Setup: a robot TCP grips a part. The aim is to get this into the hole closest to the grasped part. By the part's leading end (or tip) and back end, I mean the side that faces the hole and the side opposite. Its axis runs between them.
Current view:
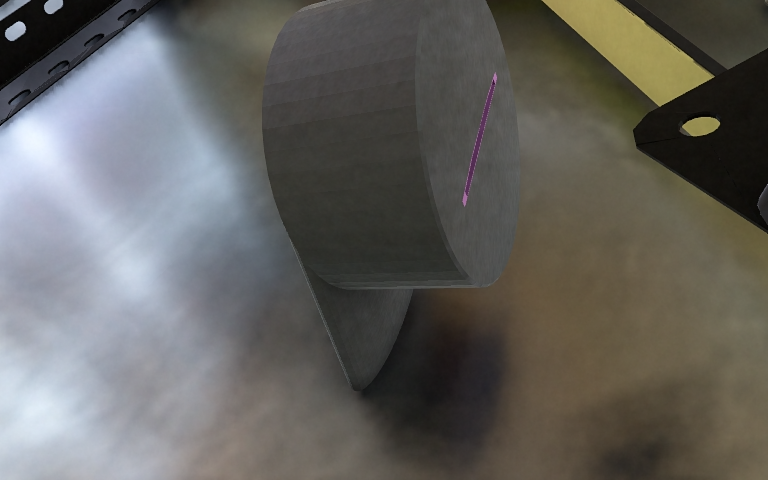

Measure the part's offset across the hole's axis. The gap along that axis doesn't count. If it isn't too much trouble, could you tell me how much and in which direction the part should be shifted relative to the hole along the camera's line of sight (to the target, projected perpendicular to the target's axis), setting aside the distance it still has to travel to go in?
2.6 mm away from the camera
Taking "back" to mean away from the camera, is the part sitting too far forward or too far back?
too far forward
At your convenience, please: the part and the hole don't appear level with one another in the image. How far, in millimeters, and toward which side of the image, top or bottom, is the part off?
Toward the bottom, 3.5 mm
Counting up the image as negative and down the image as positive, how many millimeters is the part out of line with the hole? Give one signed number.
+3.5 mm
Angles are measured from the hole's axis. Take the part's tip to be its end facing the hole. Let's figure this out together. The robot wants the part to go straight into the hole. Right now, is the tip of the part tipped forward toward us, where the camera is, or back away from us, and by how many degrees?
Back away from us, 11 degrees.
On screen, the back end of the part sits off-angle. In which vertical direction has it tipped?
Down
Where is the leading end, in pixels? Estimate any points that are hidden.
(632, 130)
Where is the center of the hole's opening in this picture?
(480, 132)
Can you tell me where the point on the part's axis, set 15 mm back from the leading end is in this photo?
(722, 124)
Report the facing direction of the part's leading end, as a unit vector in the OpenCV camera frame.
[-0.80, -0.03, 0.60]
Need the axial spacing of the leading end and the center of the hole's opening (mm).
30.2
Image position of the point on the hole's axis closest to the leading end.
(632, 111)
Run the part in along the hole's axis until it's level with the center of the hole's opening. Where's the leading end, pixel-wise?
(478, 149)
